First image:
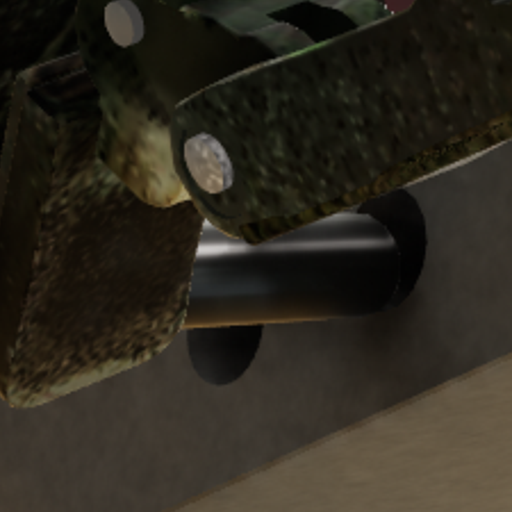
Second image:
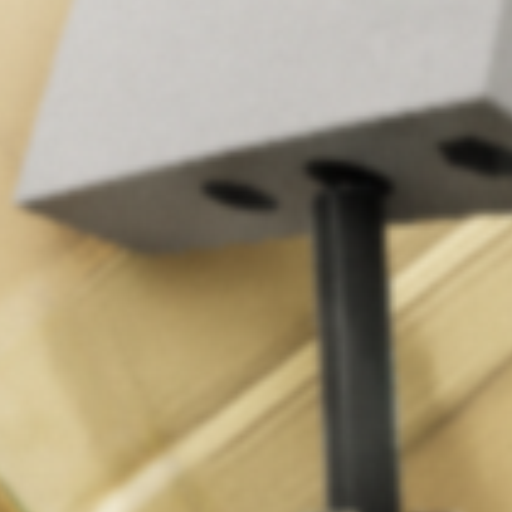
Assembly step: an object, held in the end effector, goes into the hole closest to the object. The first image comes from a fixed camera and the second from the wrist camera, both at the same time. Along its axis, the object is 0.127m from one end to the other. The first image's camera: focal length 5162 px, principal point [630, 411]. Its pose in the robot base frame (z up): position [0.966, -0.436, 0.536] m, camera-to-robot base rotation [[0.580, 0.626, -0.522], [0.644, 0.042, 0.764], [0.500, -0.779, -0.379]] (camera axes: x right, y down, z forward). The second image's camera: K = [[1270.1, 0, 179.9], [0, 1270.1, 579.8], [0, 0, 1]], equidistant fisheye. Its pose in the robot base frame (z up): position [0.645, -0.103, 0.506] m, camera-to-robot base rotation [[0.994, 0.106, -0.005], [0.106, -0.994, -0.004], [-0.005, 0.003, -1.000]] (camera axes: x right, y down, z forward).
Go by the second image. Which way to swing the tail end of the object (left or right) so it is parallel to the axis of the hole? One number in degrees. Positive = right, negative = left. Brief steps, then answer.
Leading end at [346, 190]
30 mm back along its center line: [359, 397]
If it were straight, that would be at [297, 390]
The difference has a component of 62.4 px right
At about 7.24 px/mm, that's 62.4 / 7.24 = 8.6 mm
Its tail end leans asin(8.6 / 30) = 17° that way, so its leading end points left
Answer: -17

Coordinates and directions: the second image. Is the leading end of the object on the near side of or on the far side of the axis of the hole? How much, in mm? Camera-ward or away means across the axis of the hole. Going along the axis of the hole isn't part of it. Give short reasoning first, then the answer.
The second image: leading end at [346, 190], hole at [348, 178]
The first image: leading end at [367, 264], hole at [384, 249]
Let g be the gap along the axis, d the offset away from the second image's camera, and s the offset to the right in the second image
s ≈ 0.1 mm
In the second image it looks 1.8 mm out along the axis: 0.94 g + 0.33 d = 1.8
In the first image it looks 2.0 mm across the axis (down is positive): 0.89 d + 0.45 s = 2.0
Solving: g = 1.1 mm, d = 2.2 mm
Answer: far side, 2.2 mm
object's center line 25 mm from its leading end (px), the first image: [218, 272]
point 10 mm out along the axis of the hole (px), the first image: [311, 234]
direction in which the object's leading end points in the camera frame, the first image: [0.55, -0.05, 0.83]
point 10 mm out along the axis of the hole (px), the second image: [332, 243]
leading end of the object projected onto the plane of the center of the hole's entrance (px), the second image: [347, 183]
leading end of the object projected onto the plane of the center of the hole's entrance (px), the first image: [375, 266]
